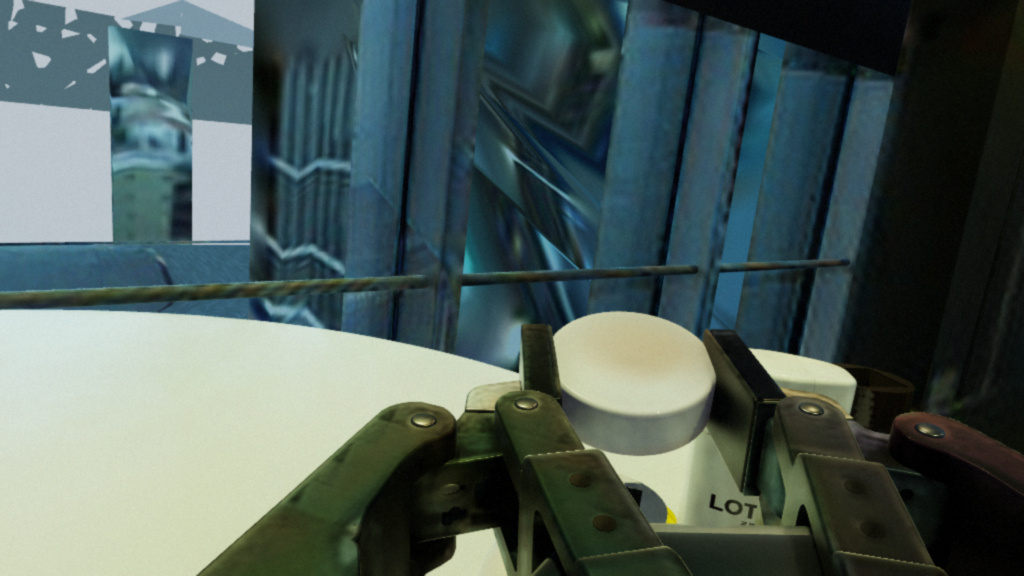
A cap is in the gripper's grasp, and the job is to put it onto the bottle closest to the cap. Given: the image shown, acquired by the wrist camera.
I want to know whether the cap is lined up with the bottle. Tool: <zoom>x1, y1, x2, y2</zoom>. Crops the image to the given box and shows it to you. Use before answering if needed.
<zoom>440, 236, 780, 576</zoom>
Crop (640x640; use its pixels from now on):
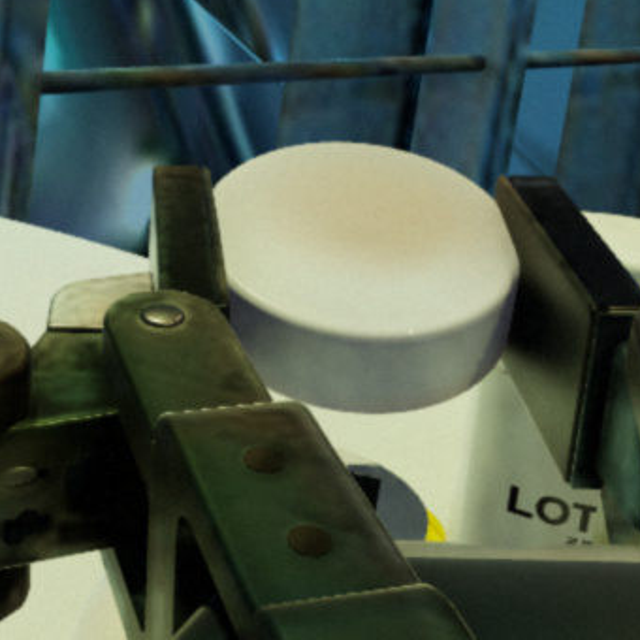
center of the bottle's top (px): (296,495)
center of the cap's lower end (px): (349,303)
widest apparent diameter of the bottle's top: 263 px
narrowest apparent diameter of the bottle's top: 126 px
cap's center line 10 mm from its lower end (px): (356,242)
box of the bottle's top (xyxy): [166, 435, 426, 569]
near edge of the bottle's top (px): (285,564)
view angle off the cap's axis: 49.9°
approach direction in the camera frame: [-0.09, 0.98, 0.20]
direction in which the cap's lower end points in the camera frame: [-0.01, 0.85, 0.53]
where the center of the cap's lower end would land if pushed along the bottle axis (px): (322,499)
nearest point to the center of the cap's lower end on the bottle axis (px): (321,299)
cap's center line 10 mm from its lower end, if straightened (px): (359,229)
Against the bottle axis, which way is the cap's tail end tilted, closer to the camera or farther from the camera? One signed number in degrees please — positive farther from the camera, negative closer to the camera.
-20.9
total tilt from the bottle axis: 20.9°
